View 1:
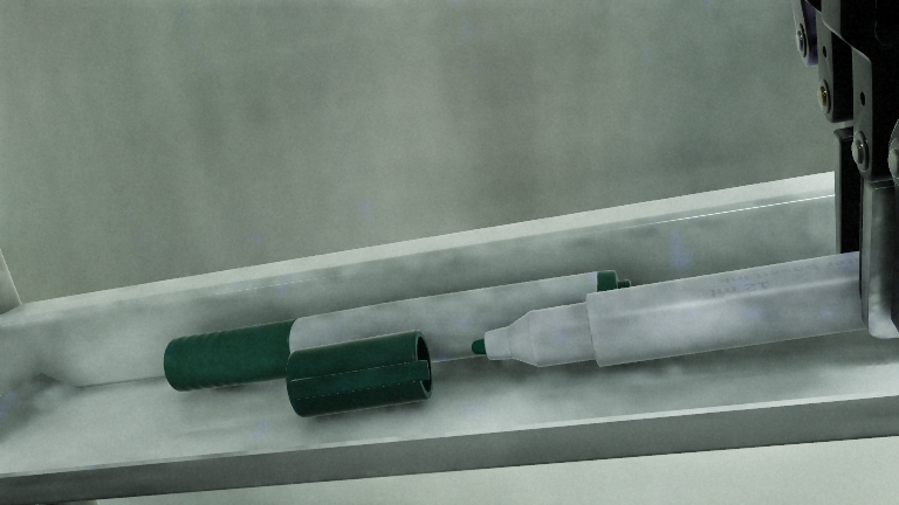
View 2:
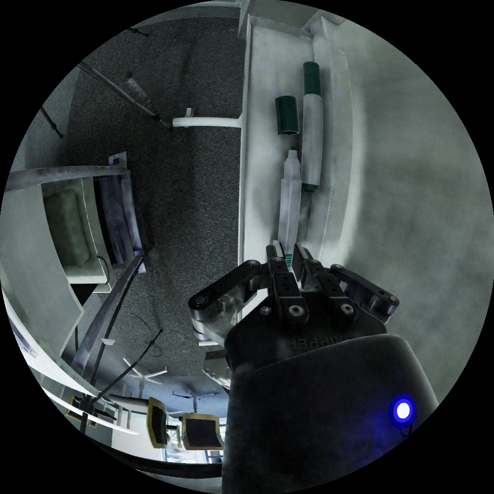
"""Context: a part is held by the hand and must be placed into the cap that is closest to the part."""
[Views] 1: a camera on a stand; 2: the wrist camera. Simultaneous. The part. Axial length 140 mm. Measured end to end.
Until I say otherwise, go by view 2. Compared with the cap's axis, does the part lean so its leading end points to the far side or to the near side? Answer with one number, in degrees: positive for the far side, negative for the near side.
4
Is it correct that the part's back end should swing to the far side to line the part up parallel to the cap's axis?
yes
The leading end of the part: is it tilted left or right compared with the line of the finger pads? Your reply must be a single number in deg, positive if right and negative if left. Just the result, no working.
-1
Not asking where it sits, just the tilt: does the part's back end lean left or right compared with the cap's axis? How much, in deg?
4° left
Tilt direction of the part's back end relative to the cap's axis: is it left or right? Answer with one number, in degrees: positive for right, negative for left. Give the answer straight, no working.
-4
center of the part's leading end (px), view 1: (472,348)
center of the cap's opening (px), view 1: (424,364)
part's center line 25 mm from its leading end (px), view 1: (572,333)
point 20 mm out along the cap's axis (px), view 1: (503,351)
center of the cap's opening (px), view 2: (289,132)
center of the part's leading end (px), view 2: (292,146)
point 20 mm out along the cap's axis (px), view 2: (290,154)
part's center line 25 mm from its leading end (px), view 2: (292,174)
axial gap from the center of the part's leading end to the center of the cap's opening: 12.2 mm
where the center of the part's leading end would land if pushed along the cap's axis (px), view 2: (292,132)
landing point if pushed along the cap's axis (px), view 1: (424,355)
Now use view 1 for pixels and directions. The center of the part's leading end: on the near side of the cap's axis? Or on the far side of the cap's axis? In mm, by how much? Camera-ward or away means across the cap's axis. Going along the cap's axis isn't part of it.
1.3 mm to the far side
